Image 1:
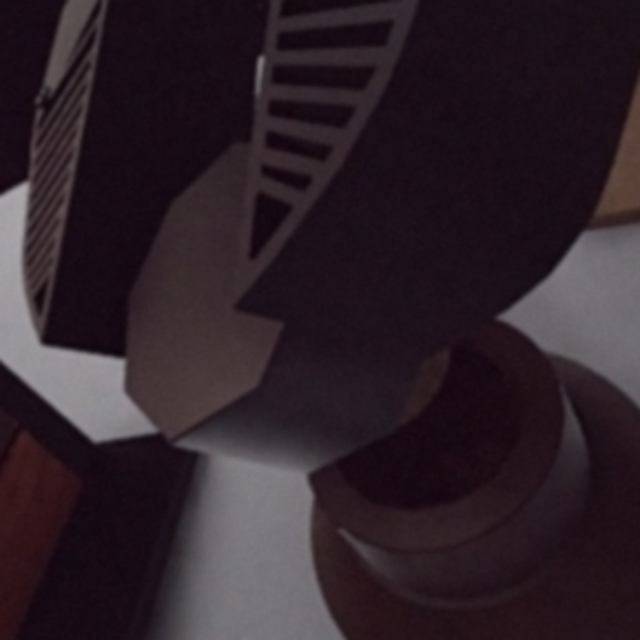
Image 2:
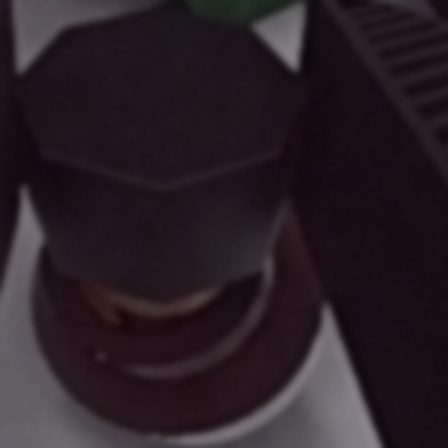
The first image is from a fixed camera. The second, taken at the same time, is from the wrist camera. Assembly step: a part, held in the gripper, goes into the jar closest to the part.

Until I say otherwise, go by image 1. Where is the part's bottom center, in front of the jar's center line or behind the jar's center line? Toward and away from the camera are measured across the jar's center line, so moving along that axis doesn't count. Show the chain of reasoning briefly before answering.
Image 1: bottom at [387, 351], jar at [420, 412]
Image 2: bottom at [159, 258], jar at [150, 251]
Let g be the gap along the axis, d the offset away from image 1's camera, and s the offset to the right in image 1
s ≈ 0.7 mm
In image 1 it looks 8.2 mm out along the axis: 0.63 g + 0.78 d = 8.2
In image 2 it looks -1.4 mm out along the axis: 0.36 g - 0.9 d - 0.23 s = -1.4
Solving: g = 7.6 mm, d = 4.4 mm
Answer: Behind
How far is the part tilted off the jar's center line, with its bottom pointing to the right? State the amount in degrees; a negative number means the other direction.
23
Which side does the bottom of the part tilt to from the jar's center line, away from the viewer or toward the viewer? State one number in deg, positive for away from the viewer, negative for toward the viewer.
9
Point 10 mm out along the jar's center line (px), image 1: [389, 364]
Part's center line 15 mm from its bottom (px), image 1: [303, 316]
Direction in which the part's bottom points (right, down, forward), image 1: [0.74, 0.39, 0.55]
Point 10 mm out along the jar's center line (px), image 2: [135, 228]
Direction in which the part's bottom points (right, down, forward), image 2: [-0.03, 0.80, 0.60]
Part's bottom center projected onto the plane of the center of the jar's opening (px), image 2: [168, 273]
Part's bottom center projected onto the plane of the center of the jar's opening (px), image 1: [409, 386]
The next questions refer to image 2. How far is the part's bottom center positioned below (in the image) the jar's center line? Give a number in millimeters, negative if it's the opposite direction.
3.5
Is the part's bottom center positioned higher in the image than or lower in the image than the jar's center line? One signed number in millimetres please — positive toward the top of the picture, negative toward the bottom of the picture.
-3.5
